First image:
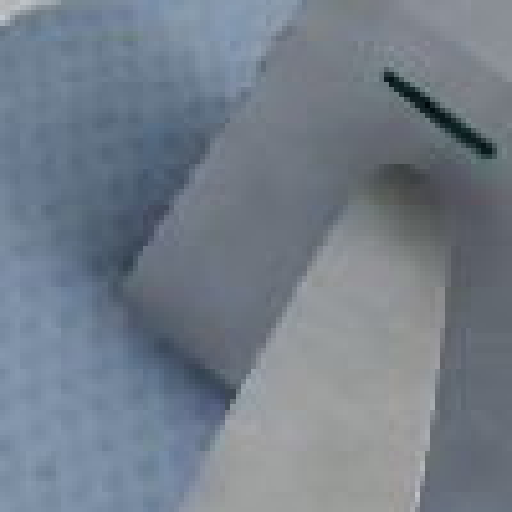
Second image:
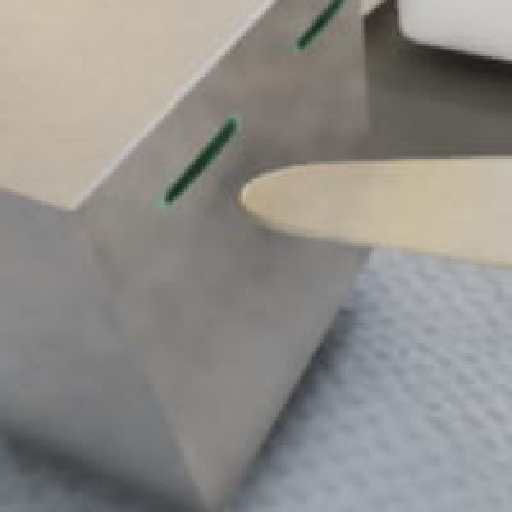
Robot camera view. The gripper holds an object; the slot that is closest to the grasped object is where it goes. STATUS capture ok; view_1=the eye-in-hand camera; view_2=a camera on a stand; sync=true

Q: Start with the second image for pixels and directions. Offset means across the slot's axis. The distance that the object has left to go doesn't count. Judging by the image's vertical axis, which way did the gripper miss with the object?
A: Down
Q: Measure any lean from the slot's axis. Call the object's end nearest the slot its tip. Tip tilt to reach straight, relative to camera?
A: 3° toward the camera.
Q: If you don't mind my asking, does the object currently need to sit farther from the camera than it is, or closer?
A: closer
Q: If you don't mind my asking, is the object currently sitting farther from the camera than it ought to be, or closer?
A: farther
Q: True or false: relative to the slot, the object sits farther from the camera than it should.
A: True
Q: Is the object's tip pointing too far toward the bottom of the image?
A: Yes
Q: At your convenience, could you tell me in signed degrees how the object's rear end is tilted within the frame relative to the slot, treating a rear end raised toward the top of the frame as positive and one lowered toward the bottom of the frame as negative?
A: +12°
